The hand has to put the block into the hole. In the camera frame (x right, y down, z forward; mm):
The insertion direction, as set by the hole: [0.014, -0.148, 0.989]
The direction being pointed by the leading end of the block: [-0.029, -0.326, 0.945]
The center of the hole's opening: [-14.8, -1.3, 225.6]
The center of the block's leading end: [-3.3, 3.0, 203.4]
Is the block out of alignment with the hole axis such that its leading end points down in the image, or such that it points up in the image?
Up
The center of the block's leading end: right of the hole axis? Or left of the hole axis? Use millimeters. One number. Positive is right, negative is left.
11.8
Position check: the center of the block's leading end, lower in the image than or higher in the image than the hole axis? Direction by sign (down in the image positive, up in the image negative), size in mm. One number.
0.9
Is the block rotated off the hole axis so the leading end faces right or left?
Left
